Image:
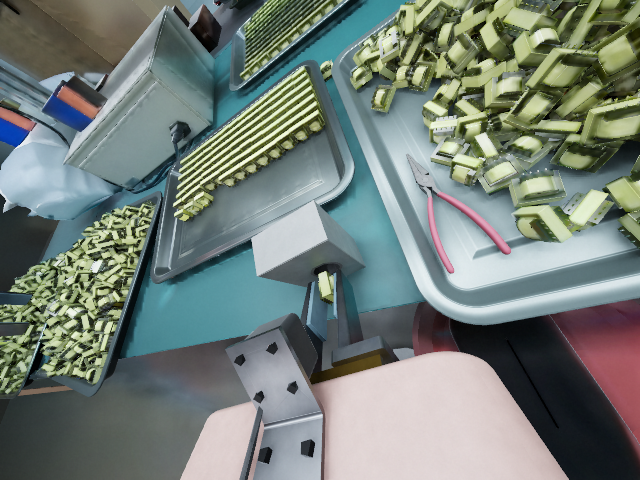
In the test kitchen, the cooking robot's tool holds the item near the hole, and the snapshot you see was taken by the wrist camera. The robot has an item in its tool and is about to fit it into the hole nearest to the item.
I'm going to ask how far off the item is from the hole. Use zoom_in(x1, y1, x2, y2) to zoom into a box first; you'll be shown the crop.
zoom_in(280, 230, 380, 330)
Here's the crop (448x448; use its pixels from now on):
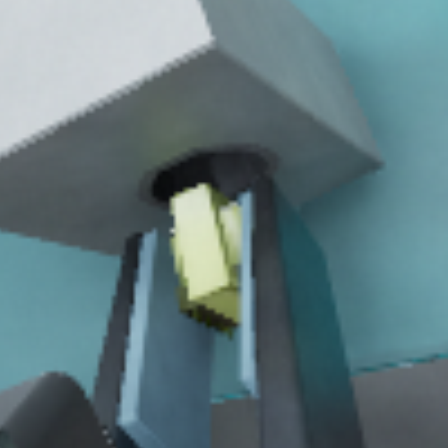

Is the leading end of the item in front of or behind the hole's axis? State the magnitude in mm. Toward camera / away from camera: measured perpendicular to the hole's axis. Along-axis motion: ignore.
Hard to tell from this view: somewhere between 0 mm and 11 mm behind. A closer look or another angle would help.

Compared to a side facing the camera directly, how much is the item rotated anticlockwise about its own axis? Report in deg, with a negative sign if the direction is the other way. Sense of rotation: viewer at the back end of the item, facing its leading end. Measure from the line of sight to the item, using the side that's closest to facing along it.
+23

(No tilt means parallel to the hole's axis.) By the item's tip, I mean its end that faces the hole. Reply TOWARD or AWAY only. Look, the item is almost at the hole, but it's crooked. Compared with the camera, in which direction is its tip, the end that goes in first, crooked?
AWAY

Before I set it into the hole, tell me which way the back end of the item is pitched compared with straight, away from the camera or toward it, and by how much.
Toward the camera by 9°

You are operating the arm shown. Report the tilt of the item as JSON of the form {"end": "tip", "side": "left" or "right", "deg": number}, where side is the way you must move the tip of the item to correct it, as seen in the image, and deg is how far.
{"end": "tip", "side": "left", "deg": 5}

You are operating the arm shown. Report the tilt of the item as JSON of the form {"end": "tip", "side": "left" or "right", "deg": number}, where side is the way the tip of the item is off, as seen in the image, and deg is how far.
{"end": "tip", "side": "right", "deg": 5}

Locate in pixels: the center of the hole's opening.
(210, 178)

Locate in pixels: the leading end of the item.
(219, 211)

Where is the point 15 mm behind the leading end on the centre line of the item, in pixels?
(235, 282)

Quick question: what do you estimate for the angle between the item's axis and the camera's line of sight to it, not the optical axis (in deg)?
63°

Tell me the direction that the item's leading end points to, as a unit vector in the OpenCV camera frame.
[-0.17, -0.78, 0.60]

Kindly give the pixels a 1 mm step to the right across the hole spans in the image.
5.1

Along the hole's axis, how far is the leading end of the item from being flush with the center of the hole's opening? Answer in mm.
6 mm

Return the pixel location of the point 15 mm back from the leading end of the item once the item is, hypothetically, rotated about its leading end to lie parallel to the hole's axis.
(243, 284)

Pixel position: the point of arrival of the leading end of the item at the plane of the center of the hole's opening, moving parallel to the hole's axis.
(210, 183)
